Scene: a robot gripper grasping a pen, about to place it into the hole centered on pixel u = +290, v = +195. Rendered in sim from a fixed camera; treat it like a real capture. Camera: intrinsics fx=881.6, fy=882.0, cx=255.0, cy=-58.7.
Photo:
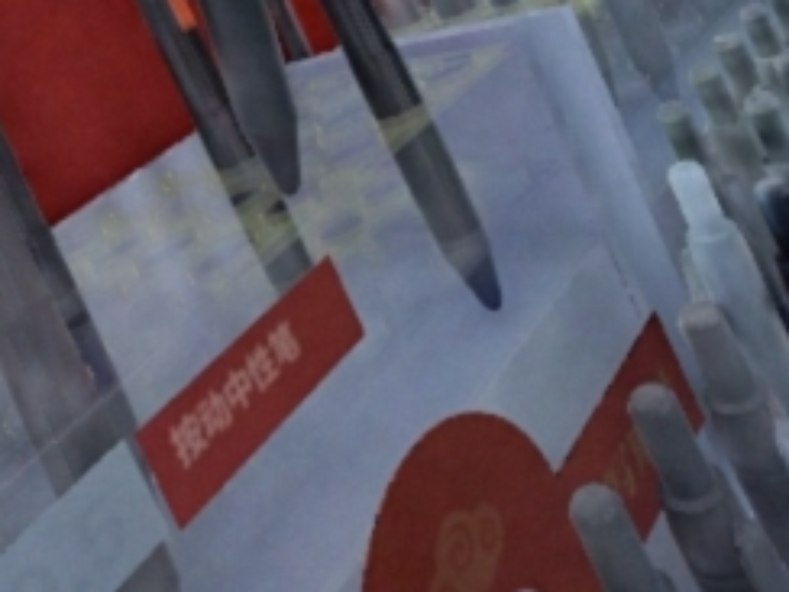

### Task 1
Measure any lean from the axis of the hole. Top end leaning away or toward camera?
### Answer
toward

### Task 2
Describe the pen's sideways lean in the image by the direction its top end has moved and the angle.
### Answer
Right, 6.4°

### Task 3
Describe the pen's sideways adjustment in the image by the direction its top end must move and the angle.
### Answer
Left, 6.4°

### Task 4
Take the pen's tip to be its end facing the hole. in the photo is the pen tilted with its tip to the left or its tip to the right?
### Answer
left

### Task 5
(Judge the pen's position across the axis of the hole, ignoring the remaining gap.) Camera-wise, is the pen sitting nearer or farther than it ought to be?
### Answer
nearer

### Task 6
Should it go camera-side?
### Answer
No.

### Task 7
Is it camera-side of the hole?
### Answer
Yes.
